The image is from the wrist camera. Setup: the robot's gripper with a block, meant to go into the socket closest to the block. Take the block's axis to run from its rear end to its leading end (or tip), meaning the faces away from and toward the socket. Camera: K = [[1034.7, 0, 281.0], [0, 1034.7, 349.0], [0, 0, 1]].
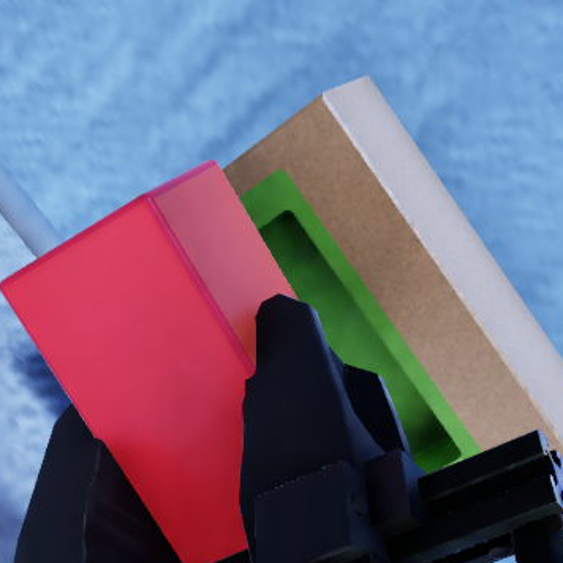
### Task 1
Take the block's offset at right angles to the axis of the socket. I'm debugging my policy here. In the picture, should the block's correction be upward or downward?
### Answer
Downward
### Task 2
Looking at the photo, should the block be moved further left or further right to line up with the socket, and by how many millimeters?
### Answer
Further right, 7.3 mm
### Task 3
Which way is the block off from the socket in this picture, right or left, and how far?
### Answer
Left, 7.3 mm
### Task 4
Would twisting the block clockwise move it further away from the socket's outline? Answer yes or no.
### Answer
Yes
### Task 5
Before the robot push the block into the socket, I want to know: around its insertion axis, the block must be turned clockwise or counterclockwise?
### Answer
Counterclockwise
